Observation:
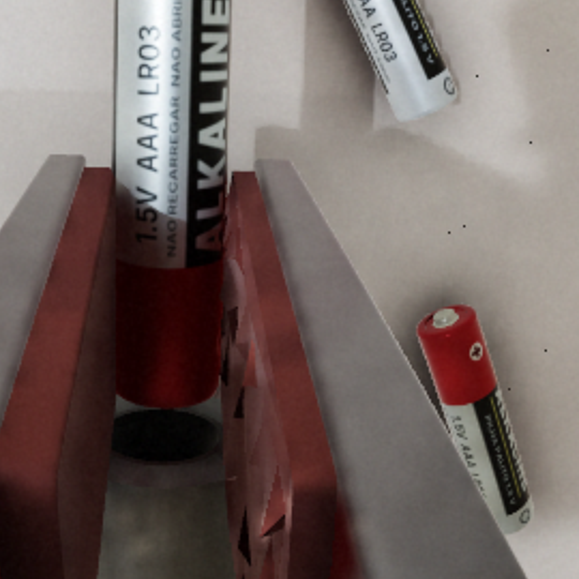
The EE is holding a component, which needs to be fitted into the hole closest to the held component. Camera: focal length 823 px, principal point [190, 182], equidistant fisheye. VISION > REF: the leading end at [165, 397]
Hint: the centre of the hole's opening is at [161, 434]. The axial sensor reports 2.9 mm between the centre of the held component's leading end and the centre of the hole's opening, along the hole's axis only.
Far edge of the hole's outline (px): [161, 409]
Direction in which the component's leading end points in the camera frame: [-0.02, 0.98, 0.20]
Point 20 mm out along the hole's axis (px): [165, 227]
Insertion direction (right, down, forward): [-0.03, 0.99, 0.17]
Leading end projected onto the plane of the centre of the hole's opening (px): [164, 423]
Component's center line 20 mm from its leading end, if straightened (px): [169, 190]
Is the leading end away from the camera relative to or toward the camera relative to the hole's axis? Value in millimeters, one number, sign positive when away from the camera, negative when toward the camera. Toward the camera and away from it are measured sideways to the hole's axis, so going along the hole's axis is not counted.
2
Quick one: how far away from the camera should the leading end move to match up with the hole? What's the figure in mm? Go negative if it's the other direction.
-2
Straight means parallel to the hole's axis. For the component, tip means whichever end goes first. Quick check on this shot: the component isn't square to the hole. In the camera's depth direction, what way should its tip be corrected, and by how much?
Toward the camera, 2°
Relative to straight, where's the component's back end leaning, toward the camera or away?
It's leaning toward the camera.
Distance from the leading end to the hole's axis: 2 mm
